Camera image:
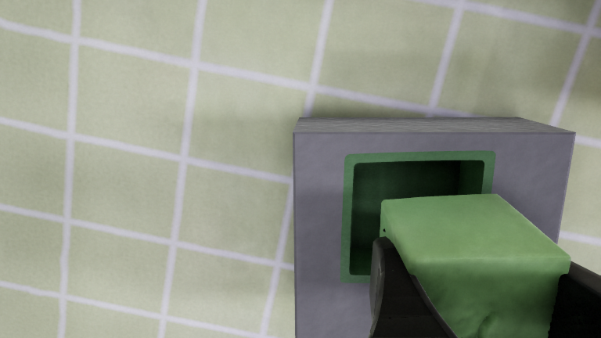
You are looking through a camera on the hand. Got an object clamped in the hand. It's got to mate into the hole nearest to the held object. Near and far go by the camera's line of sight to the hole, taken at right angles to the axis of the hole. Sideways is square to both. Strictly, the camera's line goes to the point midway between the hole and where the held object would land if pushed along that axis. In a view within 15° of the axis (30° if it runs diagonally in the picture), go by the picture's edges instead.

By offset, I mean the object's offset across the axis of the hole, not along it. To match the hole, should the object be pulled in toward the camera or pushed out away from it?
Pulled in

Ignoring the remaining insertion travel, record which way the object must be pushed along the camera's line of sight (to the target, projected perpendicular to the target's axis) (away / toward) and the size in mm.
Toward, 8.5 mm

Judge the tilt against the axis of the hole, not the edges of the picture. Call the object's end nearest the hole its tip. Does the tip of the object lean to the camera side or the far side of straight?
It leans to the camera side, by 4°.

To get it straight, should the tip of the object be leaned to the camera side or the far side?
Lean it 4° to the far side.

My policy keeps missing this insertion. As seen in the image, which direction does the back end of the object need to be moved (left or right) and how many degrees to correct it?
Left, 2 degrees

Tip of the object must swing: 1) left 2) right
2

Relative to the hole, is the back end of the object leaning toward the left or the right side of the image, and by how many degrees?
Toward the right side, 2 degrees

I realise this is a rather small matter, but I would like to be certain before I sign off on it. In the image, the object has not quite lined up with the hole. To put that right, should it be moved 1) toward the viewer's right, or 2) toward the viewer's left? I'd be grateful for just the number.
2

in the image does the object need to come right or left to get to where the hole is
left

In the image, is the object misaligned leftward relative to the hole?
No
